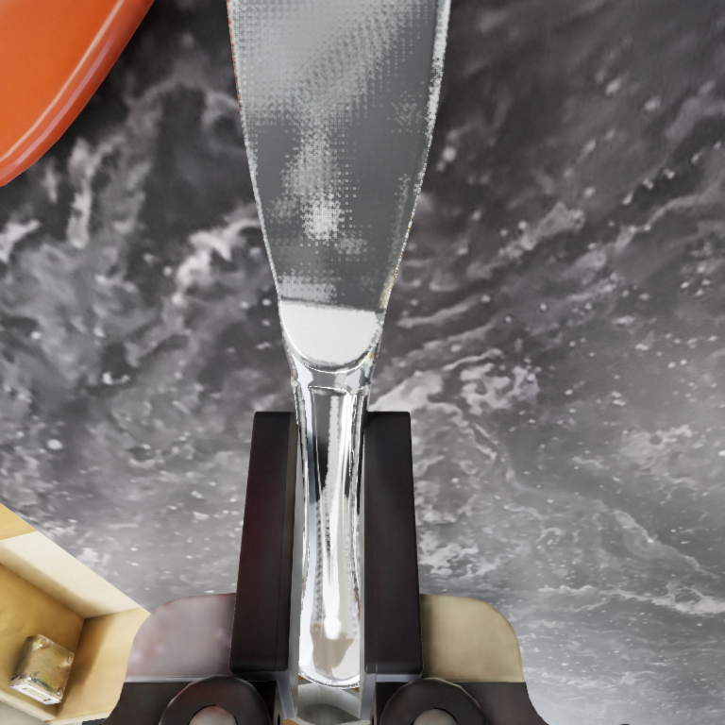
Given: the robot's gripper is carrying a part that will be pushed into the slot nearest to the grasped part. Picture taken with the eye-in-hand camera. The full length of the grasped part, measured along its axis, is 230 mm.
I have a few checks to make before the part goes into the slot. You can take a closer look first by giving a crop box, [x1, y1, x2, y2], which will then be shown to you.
[210, 455, 480, 725]
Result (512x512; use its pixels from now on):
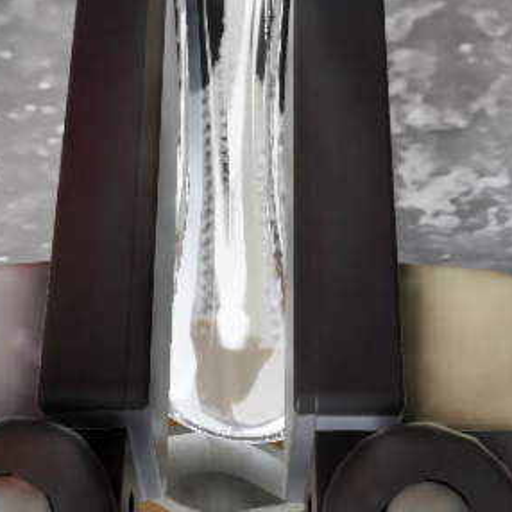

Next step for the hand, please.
Shift the part 3.3 mm left and 4.4 mm towards the camera. Then push it straight in.
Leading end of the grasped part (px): [232, 428]
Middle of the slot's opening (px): [211, 471]
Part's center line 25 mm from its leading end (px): [230, 344]
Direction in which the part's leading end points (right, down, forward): [-0.02, 0.71, 0.70]
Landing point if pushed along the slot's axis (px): [232, 432]
